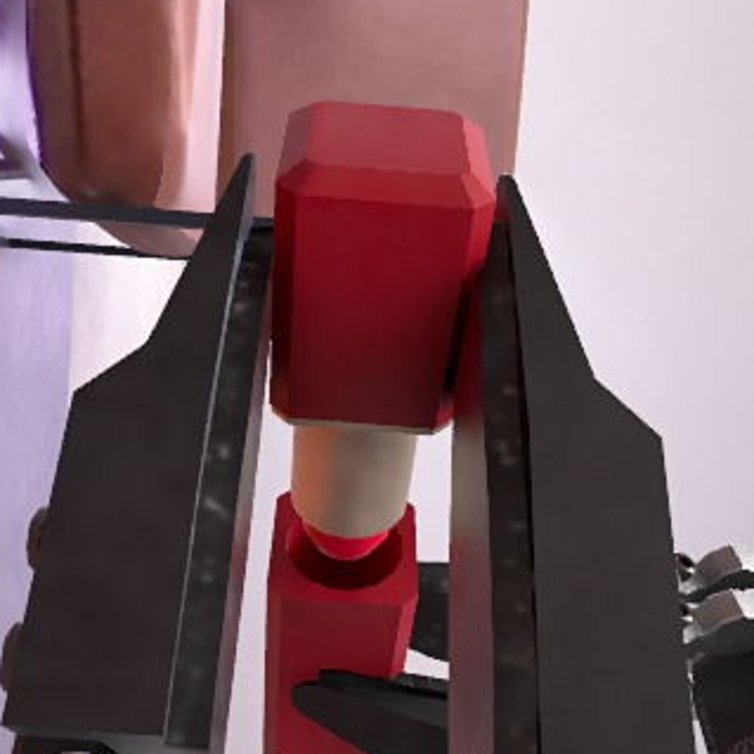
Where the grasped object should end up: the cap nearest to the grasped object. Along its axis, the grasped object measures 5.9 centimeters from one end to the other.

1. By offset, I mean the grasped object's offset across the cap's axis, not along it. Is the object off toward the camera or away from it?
toward
